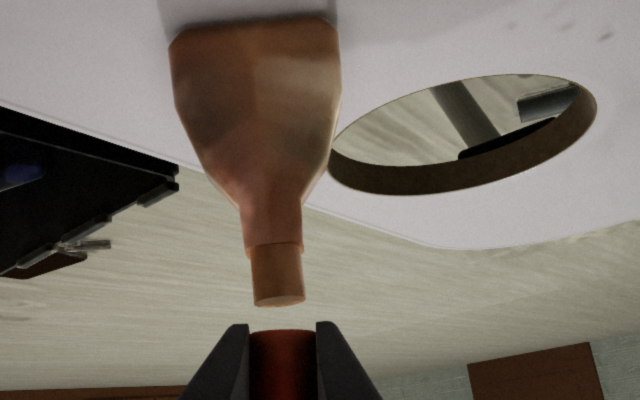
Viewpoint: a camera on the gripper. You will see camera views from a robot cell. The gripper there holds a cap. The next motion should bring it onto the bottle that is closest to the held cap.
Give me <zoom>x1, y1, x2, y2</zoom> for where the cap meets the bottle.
<zoom>230, 260, 370, 400</zoom>
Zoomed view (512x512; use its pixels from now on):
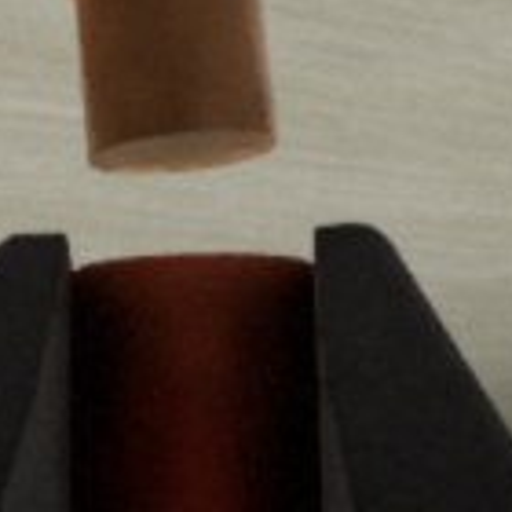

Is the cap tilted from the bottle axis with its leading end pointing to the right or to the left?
Right

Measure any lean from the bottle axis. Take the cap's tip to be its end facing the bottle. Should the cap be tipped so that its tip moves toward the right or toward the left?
Its tip should move toward the left.

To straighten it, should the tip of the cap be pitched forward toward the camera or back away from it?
The tip should be pitched back away from the camera.

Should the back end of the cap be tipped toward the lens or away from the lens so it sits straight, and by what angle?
Toward the lens, 3°
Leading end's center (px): [193, 264]
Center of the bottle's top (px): [183, 152]
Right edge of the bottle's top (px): [280, 142]
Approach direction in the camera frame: [-0.12, -0.93, 0.35]
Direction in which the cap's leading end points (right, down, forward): [-0.03, -0.95, 0.30]
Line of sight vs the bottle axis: 78 degrees
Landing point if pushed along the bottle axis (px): [182, 151]
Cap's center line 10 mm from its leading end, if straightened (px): [215, 482]
